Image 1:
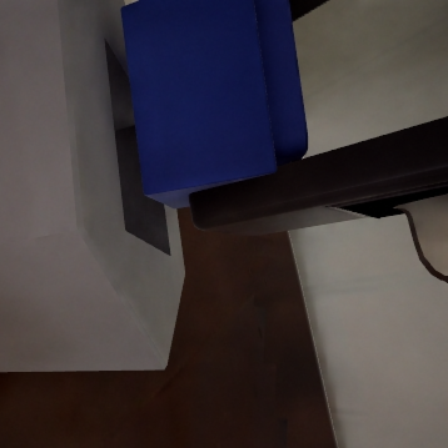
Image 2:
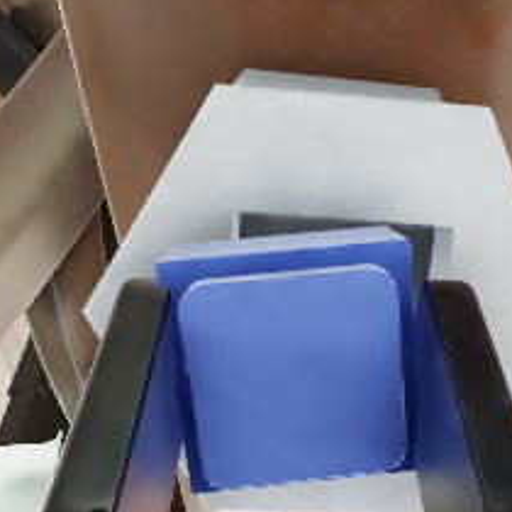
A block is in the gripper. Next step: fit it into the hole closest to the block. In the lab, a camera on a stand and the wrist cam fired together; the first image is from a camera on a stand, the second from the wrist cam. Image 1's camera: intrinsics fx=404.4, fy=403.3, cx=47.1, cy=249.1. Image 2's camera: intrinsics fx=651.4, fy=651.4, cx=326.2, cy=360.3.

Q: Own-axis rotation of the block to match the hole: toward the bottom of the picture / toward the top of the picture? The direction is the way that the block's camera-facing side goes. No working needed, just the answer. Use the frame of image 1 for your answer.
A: up

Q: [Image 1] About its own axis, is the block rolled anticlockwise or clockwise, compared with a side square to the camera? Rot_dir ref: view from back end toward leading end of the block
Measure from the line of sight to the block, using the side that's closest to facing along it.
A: clockwise

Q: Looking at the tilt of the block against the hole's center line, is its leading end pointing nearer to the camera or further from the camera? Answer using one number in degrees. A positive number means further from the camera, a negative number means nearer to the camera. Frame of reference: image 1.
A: -1

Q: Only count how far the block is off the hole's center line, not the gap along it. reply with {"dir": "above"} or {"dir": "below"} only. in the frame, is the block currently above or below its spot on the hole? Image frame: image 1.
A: {"dir": "above"}

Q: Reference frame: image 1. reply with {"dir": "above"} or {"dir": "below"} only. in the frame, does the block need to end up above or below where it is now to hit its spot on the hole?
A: {"dir": "below"}

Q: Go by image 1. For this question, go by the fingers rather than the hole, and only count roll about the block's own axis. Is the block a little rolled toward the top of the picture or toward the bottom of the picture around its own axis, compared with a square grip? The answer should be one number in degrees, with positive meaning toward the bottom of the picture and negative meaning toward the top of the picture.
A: 7

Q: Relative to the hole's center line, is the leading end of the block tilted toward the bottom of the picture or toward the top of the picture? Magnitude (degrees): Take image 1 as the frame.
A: up, 2°
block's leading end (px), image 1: (150, 125)
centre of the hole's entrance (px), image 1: (142, 162)
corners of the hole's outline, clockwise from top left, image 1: (104, 36), (153, 119), (171, 256), (125, 230)
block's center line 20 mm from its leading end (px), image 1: (264, 96)
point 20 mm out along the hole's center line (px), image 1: (253, 134)
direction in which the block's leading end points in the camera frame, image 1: [-0.90, 0.12, 0.43]
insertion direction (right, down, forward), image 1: [-0.88, 0.15, 0.45]
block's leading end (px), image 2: (293, 336)
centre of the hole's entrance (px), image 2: (335, 327)
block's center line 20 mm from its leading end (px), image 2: (296, 374)
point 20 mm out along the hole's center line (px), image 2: (343, 367)
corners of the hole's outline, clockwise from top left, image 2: (231, 210), (454, 226), (427, 431), (225, 420)
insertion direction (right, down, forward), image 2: [-0.04, -0.31, 0.95]
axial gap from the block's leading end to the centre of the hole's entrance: 3 mm
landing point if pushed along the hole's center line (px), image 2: (293, 331)
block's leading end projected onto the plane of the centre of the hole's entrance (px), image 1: (137, 129)

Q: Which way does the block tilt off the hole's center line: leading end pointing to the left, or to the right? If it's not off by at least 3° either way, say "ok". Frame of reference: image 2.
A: ok

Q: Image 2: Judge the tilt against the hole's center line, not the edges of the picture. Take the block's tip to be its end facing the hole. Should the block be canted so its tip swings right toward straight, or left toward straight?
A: Right
